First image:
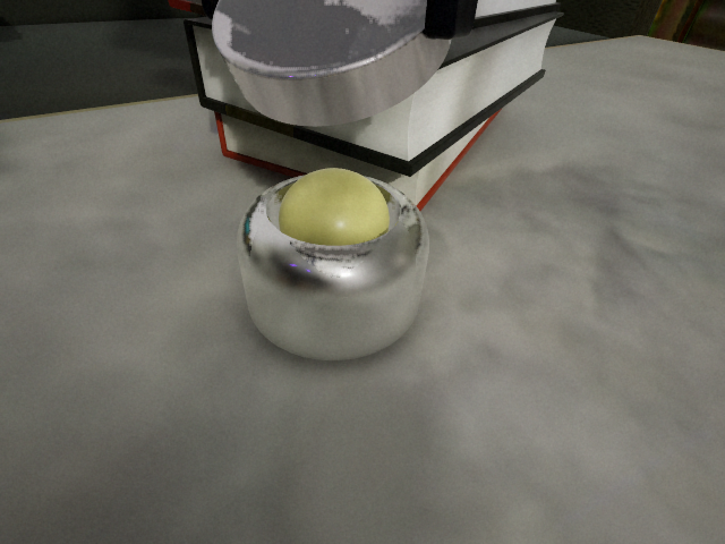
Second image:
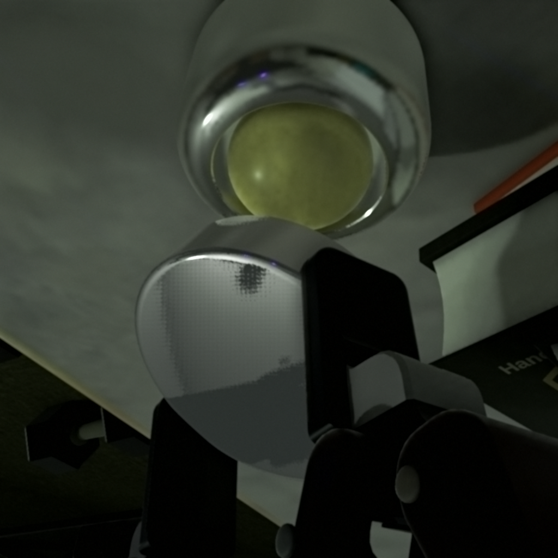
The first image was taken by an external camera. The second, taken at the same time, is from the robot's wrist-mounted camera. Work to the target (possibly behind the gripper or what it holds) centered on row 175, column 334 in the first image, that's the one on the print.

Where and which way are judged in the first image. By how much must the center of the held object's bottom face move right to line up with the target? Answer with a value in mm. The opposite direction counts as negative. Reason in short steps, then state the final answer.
Leading end at [339, 44], target at [334, 175]
Gap along the axis ≈ 41.5 mm
Pushed straight on, it lands at [338, 176]
Its miss has a component of 4.5 px right
Scale that way ≈ 2.82 px/mm
Offset = 4.5 / 2.82 = 1.6 mm
=> -1.6

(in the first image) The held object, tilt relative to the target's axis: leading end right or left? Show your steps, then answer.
Leading end at [339, 44]
10 mm back along its center line: [331, 8]
If it were straight, that would be at [339, 2]
The difference has a component of 8.9 px left
At about 3.73 px/mm, that's 8.9 / 3.73 = 2.4 mm
Its back end leans asin(2.4 / 10) = 14° that way, so its leading end points right
=> Right

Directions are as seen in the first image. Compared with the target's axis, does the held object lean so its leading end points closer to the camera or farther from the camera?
Farther

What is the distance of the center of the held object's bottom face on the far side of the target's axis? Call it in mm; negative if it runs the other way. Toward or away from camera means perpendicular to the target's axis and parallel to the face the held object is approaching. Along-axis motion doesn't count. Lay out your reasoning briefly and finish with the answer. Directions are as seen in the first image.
The first image: leading end at [339, 44], target at [334, 175]
The second image: leading end at [282, 337], target at [295, 207]
Let g be the gap along the axis, d the offset away from the first image's camera, and s the offset to the right in the first image
s ≈ 1.6 mm
In the first image it looks 36.9 mm out along the axis: 0.89 g + 0.45 d = 36.9
In the second image it looks -0.4 mm across the axis (right is positive): 1.0 d - 0.01 s = -0.4
Solving: g = 41.7 mm, d = -0.4 mm
=> -0.4
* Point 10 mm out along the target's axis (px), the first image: [334, 148]
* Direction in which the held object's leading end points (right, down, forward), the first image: [0.18, 0.43, 0.88]
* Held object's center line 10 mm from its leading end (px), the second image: [262, 363]
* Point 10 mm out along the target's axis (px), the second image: [293, 233]
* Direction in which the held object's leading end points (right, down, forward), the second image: [0.44, -0.51, 0.74]
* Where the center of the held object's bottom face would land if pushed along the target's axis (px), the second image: [294, 211]
